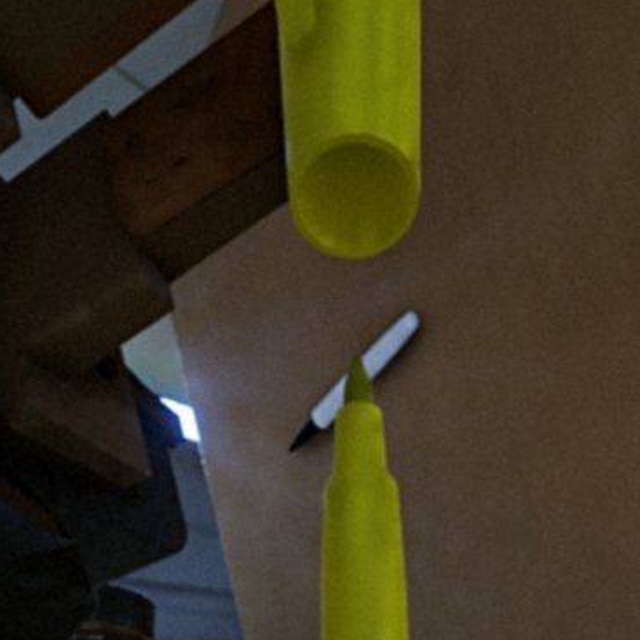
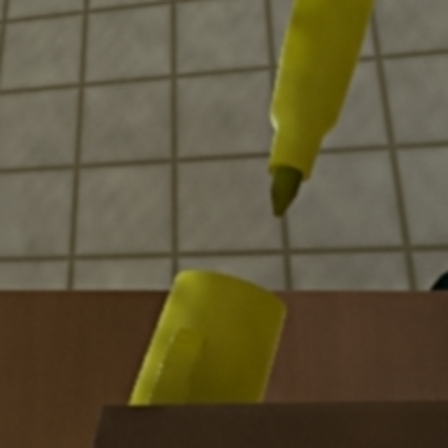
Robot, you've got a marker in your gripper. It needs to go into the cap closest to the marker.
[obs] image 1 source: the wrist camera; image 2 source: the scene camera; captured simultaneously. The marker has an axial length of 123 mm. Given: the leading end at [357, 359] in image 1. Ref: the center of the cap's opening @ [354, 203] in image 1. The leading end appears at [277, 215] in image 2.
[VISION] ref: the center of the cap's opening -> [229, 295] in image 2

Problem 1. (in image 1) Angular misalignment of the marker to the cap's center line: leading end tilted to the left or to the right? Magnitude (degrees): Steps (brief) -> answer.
Leading end at [357, 359]
20 mm back along its center line: [362, 545]
If it were straight, that would be at [362, 548]
The difference has a component of 0.4 px to the left
At about 8.67 px/mm, that's 0.4 / 8.67 = 0.0 mm
Its tail end leans asin(0.0 / 20) = 0° that way
=> 0°
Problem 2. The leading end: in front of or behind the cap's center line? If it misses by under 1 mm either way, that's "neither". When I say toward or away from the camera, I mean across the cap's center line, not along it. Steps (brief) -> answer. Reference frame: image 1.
Image 1: leading end at [357, 359], cap at [354, 203]
Image 2: leading end at [277, 215], cap at [229, 295]
Let g be the gap along the axis, d the offset away from image 1's camera, and s the offset to the right in image 1
s ≈ -0.2 mm
In image 1 it looks 11.6 mm out along the axis: 0.77 g + 0.64 d = 11.6
In image 2 it looks 11.2 mm out along the axis: 0.95 g - 0.2 d - 0.25 s = 11.2
Solving: g = 12.4 mm, d = 3.2 mm
=> Behind
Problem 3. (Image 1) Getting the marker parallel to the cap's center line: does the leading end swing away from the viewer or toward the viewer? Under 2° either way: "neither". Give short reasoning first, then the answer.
Leading end at [357, 359]
20 mm back along its center line: [362, 545]
If it were straight, that would be at [362, 548]
The difference has a component of 3.0 px toward the viewer
At about 2.63 px/mm, that's 3.0 / 2.63 = 1.1 mm
Its tail end leans asin(1.1 / 20) = 3° that way, so its leading end points away from the viewer
=> Toward
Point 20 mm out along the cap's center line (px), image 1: [360, 417]
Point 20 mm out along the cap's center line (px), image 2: [275, 151]
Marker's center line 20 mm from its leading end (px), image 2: [313, 78]
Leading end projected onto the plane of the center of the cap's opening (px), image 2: [249, 306]
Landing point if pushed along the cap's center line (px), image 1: [353, 231]
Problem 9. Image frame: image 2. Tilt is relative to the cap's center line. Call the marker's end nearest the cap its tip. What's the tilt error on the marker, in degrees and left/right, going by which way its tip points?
2° right
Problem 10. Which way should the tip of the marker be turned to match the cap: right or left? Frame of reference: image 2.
Left
